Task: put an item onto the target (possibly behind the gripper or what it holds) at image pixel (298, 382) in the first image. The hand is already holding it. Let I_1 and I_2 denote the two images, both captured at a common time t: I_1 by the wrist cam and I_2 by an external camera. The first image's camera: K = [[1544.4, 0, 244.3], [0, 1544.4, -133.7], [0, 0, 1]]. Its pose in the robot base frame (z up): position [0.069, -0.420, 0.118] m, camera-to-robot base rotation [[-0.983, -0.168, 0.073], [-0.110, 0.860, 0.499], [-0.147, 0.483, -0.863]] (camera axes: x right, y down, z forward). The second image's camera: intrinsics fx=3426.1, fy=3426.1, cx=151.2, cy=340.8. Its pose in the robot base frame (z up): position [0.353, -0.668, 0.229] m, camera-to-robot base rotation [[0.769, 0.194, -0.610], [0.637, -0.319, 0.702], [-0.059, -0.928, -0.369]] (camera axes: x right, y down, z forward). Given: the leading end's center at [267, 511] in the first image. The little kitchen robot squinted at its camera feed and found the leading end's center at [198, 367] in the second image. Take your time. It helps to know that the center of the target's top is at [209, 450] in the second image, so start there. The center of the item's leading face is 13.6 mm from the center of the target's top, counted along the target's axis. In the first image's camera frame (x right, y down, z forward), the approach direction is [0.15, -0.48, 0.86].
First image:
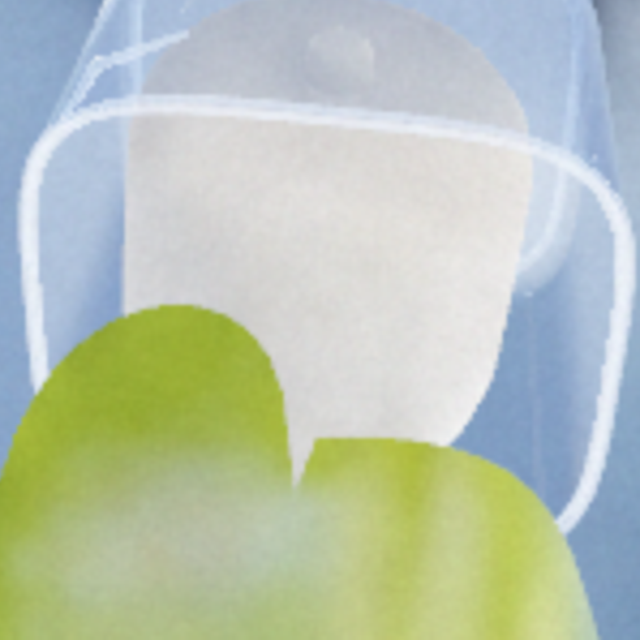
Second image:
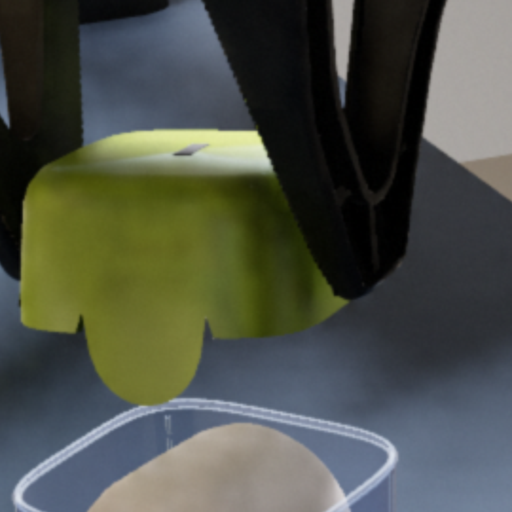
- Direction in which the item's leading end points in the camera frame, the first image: [0.08, -0.61, 0.79]
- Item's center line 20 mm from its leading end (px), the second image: [193, 226]
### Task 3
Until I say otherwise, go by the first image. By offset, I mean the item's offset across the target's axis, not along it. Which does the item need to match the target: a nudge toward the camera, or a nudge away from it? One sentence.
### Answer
It needs a nudge away from the camera.
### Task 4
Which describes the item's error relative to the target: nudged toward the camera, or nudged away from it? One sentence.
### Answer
It's nudged toward the camera.
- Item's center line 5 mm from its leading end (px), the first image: [262, 584]
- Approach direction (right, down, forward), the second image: [0.06, 0.93, 0.37]
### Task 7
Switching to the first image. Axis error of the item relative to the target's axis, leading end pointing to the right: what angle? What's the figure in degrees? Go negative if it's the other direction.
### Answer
-5
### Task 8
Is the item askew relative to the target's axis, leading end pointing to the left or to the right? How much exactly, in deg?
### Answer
5 degrees left
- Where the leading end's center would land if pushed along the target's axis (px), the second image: [203, 457]
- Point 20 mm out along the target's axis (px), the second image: [202, 318]
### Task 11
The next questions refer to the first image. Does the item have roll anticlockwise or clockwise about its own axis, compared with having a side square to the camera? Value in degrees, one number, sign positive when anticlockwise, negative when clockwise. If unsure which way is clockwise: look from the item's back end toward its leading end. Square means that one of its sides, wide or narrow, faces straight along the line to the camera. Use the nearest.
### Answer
18
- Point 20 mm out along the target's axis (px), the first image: [262, 621]
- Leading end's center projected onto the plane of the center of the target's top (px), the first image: [291, 358]
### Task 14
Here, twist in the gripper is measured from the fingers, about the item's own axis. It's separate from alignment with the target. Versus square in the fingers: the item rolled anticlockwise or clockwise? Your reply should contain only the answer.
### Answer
Anticlockwise
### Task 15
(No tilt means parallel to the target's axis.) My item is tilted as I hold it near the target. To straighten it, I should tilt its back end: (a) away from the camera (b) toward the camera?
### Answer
b
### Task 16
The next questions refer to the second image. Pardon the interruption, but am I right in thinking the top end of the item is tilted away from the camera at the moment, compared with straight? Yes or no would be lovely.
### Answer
Yes
